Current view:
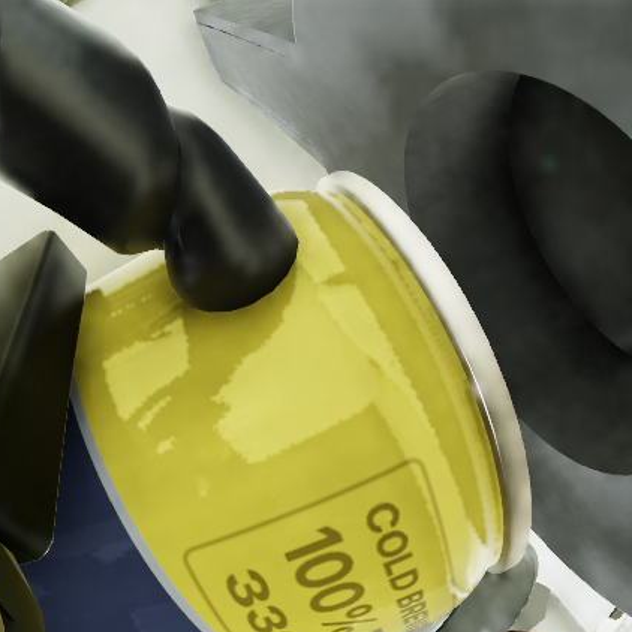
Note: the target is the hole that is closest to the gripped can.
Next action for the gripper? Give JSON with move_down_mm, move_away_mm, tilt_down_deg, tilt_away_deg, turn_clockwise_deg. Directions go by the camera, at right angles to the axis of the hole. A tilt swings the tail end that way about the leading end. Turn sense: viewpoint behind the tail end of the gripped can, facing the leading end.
{"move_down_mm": -0.5, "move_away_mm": -1.0, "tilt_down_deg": 6, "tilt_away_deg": -8, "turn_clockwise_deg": 0}
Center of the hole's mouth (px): (533, 289)
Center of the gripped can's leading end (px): (424, 369)
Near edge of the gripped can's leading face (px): (483, 324)
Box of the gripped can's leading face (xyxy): [331, 168, 533, 564]
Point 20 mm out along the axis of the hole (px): (429, 361)
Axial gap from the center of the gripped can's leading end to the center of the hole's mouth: 20.8 mm
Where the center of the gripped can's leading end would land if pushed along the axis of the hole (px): (531, 294)
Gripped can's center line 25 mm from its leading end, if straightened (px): (255, 468)
